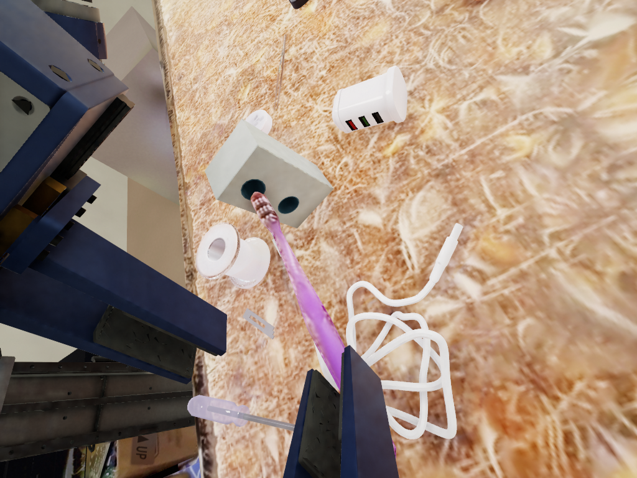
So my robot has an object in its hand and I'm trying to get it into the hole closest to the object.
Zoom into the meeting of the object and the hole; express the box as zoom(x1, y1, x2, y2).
zoom(200, 160, 300, 260)
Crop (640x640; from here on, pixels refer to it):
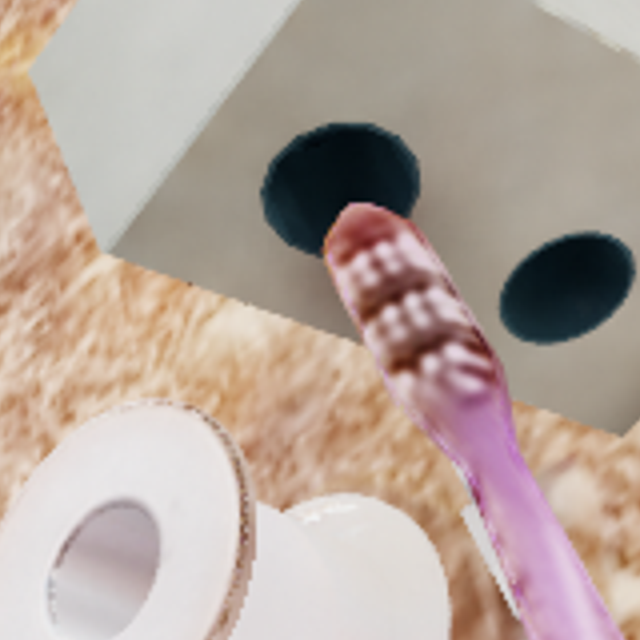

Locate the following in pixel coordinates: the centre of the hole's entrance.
(341, 192)

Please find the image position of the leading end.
(362, 222)

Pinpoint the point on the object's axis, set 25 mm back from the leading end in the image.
(440, 377)

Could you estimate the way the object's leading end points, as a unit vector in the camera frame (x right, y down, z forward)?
[-0.44, -0.77, 0.47]

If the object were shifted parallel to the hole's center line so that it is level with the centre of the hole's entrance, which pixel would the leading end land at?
(353, 205)

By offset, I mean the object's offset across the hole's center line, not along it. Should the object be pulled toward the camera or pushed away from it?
pulled

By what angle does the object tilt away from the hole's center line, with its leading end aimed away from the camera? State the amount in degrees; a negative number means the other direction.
-6
